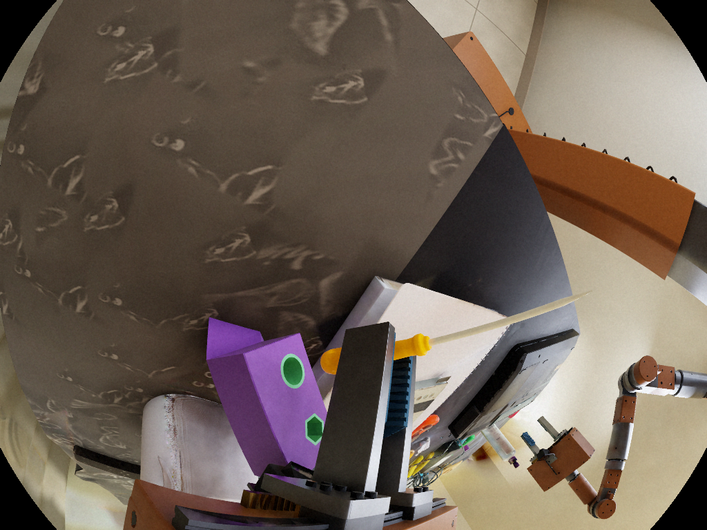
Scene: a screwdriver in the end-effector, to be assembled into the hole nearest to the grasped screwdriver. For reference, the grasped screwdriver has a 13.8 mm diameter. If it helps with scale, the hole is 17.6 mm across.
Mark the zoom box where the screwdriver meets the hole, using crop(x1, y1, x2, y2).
crop(270, 330, 370, 430)
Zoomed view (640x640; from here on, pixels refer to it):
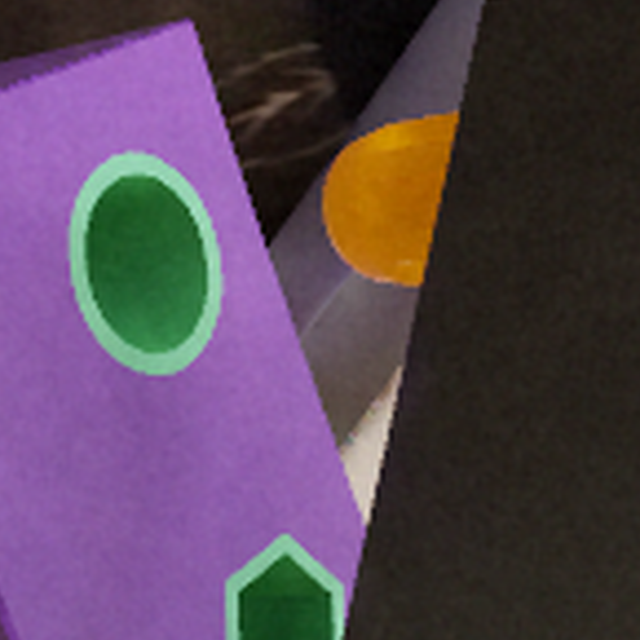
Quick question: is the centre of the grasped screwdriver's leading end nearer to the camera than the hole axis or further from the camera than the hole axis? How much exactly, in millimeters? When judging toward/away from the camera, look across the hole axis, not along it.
nearer, 4.1 mm
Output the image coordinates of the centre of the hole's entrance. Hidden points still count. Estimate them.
(148, 263)
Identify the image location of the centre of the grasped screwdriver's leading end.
(351, 213)
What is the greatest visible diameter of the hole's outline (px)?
181 px
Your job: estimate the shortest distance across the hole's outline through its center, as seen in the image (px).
120 px
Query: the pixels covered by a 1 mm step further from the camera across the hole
6.9
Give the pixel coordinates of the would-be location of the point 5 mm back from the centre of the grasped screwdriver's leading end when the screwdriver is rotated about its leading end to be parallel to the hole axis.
(399, 205)
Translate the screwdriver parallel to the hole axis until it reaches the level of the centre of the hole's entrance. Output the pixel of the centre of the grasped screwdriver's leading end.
(117, 249)
